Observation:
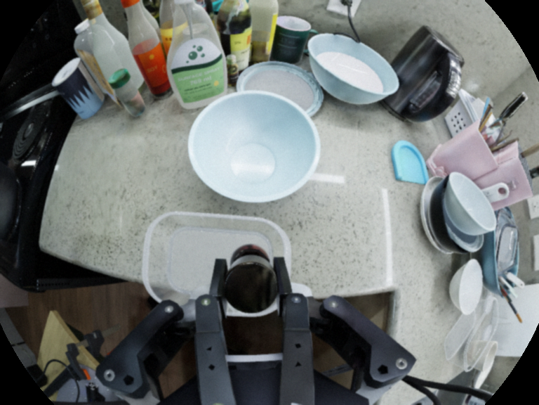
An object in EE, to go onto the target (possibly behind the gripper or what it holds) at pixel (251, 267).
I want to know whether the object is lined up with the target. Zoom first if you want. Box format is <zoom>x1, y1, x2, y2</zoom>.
<zoom>210, 220, 310, 320</zoom>
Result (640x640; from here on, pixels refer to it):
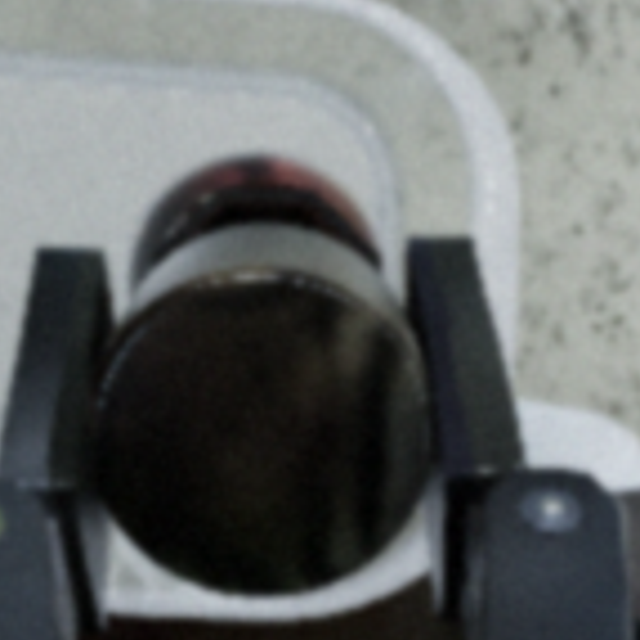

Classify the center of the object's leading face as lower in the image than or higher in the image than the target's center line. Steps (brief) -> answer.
Leading end at (265, 371), target at (267, 302)
Gap along the axis ≈ 6.8 mm
Pushed straight on, it lands at (263, 365)
Its miss has a component of 63.6 px down in the image
Scale that way ≈ 8.4 px/mm
Offset = 63.6 / 8.4 = 7.6 mm
Final answer: Lower

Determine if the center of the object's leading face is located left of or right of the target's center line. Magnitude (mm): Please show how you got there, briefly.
Leading end at (265, 371), target at (267, 302)
Gap along the axis ≈ 6.8 mm
Pushed straight on, it lands at (263, 365)
Its miss has a component of 2.8 px left
Scale that way ≈ 8.52 px/mm
Offset = 2.8 / 8.52 = 0.3 mm
Final answer: 0.3 mm left

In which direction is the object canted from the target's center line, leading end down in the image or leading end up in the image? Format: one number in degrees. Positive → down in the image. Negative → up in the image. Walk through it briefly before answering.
Leading end at (265, 371)
20 mm back along its center line: (262, 427)
If it were straight, that would be at (269, 391)
The difference has a component of 35.8 px down in the image
At about 10.03 px/mm, that's 35.8 / 10.03 = 3.6 mm
Its tail end leans asin(3.6 / 20) = 10° that way, so its leading end points up in the image
Final answer: -10

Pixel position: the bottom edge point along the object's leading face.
(265, 511)

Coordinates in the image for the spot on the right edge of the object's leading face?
(417, 372)

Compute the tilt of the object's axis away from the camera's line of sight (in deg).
16

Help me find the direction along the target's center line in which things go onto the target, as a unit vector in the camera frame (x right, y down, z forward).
[-0.11, 0.27, 0.96]

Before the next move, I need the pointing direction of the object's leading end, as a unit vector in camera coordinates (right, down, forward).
[-0.07, 0.09, 0.99]

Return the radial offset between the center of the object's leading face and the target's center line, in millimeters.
7.6
